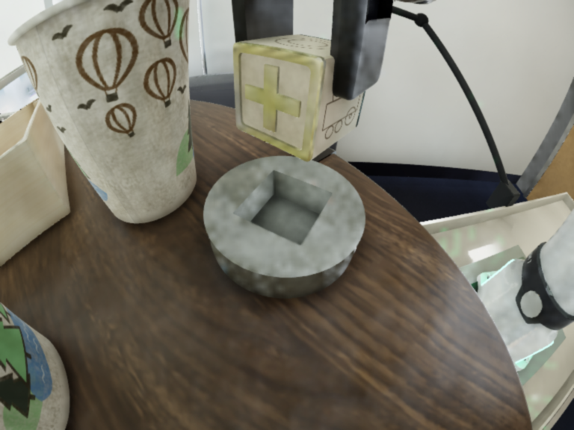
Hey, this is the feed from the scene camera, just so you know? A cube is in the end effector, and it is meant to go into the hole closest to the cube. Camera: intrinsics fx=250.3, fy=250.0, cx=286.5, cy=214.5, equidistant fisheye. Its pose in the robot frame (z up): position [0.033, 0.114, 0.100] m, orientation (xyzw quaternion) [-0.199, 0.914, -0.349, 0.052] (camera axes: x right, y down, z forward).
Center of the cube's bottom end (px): x=299, y=126
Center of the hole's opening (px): x=285, y=202
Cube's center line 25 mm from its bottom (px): x=306, y=55
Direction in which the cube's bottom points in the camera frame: [-0.06, 0.66, 0.75]

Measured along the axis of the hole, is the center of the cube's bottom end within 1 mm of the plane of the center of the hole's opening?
No
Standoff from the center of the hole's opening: 3.84 cm
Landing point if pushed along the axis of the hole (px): x=292, y=204

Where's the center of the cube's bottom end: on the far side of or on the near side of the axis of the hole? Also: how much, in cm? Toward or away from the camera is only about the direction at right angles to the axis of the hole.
Near side, 0.09 cm

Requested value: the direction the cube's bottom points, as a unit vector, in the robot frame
[0.01, 0.01, -1.00]

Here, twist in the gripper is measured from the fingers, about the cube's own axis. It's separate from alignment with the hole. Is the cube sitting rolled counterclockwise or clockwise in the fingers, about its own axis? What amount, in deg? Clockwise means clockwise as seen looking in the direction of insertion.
0°

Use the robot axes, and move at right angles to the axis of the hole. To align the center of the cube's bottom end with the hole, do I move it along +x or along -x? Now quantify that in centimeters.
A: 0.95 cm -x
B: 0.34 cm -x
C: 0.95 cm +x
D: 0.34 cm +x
D

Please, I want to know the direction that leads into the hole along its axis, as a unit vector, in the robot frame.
[0.00, 0.00, -1.00]

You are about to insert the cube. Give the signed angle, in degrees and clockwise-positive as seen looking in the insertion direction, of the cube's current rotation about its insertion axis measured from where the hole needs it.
+10°

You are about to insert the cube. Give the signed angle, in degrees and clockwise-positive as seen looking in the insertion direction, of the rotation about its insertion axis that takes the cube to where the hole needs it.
-10°

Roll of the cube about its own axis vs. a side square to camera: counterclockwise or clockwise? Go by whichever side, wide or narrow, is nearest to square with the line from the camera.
Clockwise

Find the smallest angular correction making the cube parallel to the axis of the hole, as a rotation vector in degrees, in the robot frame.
[-1, 1, 0]

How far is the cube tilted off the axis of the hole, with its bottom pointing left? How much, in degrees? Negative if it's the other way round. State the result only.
1
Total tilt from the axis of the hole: 1°
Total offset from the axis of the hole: 0.34 cm
